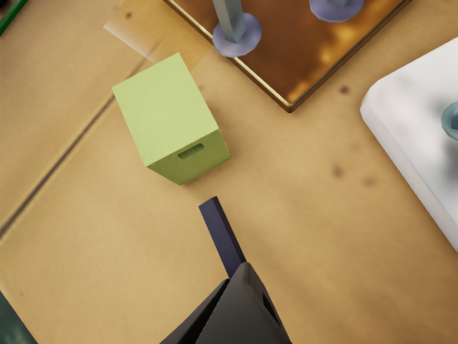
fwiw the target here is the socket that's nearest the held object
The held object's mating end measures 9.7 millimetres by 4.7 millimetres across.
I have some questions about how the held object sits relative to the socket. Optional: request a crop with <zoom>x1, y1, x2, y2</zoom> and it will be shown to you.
<zoom>80, 100, 260, 280</zoom>
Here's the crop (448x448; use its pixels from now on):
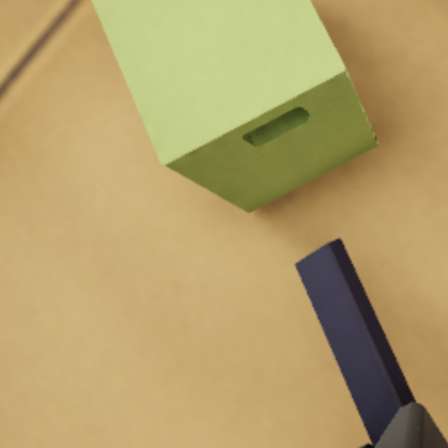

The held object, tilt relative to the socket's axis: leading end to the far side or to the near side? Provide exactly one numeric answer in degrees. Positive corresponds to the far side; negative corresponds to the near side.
+1

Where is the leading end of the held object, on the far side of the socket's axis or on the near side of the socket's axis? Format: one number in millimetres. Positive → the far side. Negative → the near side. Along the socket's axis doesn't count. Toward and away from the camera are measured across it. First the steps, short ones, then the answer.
Leading end at [316, 249], socket at [278, 127]
Gap along the axis ≈ 26.2 mm
Pushed straight in, it lands at [259, 129]
Its miss has a component of 5.6 px to the near side
Scale that way ≈ 2.0 px/mm
Offset = 5.6 / 2.0 = 2.8 mm
Answer: -2.8

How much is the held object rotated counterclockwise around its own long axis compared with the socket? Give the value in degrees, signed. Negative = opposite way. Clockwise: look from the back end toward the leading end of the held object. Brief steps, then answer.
Across its leading end, its midline runs from [299, 261] to [334, 237]
Matched to the socket, that would run from [293, 261] to [339, 238]
So it's rolled about 29° counterclockwise
Answer: +29
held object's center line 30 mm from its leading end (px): [387, 406]
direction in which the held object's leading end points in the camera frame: [-0.43, -0.86, 0.28]
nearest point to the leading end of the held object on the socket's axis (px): [334, 244]
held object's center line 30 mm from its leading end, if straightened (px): [390, 404]
